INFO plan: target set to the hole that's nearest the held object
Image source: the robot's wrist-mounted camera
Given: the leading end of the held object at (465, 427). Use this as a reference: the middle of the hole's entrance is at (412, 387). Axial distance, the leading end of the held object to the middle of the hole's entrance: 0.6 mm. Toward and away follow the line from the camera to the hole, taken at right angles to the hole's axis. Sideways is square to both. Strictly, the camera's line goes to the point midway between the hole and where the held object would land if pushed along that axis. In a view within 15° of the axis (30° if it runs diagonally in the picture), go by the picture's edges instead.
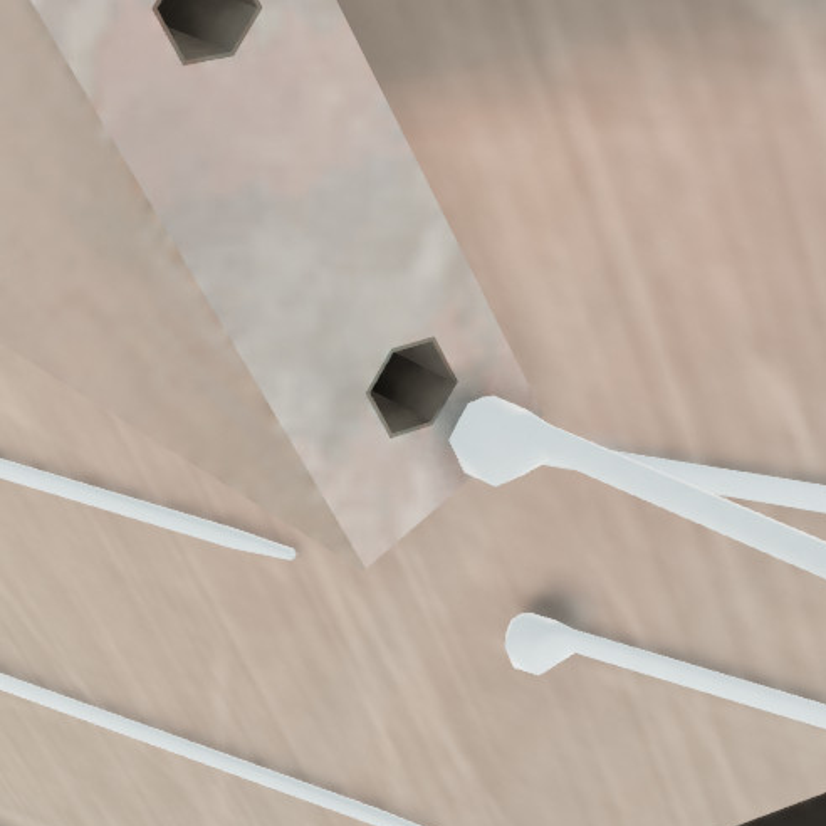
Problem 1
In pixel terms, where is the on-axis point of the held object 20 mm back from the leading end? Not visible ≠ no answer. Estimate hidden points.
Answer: (722, 540)

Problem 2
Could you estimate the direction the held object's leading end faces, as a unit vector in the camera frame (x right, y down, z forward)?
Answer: [-0.74, -0.29, 0.60]

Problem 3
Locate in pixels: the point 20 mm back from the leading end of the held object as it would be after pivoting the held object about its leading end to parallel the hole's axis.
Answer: (687, 544)

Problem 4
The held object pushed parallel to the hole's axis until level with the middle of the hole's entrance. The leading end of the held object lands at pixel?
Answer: (459, 424)

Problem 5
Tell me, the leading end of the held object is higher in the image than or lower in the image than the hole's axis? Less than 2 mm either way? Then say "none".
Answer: none

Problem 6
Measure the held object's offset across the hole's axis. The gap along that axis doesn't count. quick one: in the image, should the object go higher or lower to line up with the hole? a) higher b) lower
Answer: a

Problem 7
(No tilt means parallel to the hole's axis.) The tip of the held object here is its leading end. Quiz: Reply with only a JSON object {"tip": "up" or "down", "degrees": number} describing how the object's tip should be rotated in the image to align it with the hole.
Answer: {"tip": "up", "degrees": 3}

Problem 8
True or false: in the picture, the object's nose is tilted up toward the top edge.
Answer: False

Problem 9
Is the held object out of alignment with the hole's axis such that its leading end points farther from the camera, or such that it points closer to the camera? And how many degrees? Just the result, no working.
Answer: Closer, 7 deg

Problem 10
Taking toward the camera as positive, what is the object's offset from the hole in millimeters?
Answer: -4 mm

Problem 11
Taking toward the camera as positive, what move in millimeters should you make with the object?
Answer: 4 mm
